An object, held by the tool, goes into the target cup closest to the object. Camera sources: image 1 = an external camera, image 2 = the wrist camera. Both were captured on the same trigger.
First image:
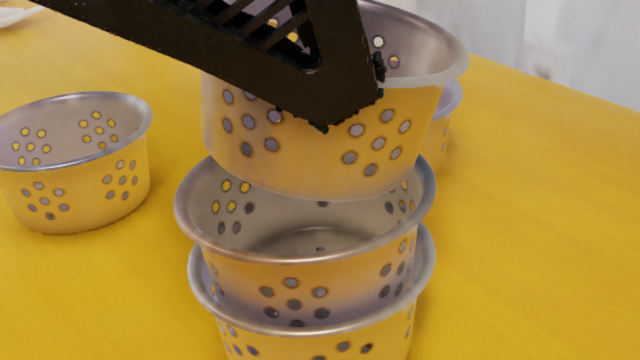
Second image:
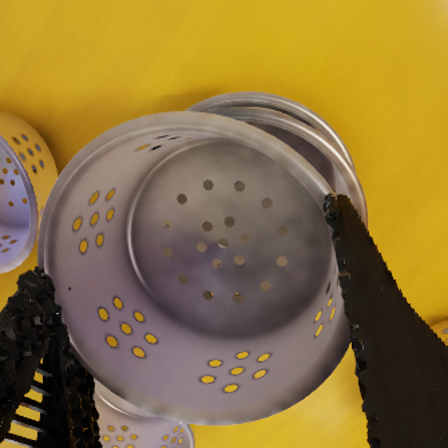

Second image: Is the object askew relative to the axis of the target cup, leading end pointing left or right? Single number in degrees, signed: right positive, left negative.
+8
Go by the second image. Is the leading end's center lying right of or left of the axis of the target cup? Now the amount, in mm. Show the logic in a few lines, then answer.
Leading end at (223, 242), target cup at (241, 231)
Gap along the axis ≈ 8.7 mm
Pushed straight in, it lands at (228, 229)
Its miss has a component of 13.9 px left
Scale that way ≈ 3.39 px/mm
Offset = 13.9 / 3.39 = 4.1 mm
Answer: left, 4.1 mm
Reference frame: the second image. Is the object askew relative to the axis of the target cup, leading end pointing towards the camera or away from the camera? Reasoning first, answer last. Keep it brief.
Leading end at (223, 242)
30 mm back along its center line: (191, 277)
If it were straight, that would be at (204, 302)
The difference has a component of 19.2 px towards the camera
At about 3.54 px/mm, that's 19.2 / 3.54 = 5.4 mm
Its back end leans asin(5.4 / 30) = 10° that way, so its leading end points away from the camera
Answer: away
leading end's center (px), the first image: (307, 149)
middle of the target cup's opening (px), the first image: (303, 182)
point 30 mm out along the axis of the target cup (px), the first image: (294, 85)
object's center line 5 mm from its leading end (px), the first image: (310, 133)
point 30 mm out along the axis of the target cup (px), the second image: (228, 285)
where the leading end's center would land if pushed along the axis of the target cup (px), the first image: (310, 176)
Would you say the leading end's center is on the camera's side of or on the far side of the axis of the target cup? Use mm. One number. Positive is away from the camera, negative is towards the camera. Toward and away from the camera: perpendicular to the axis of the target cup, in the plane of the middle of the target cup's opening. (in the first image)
+3.6
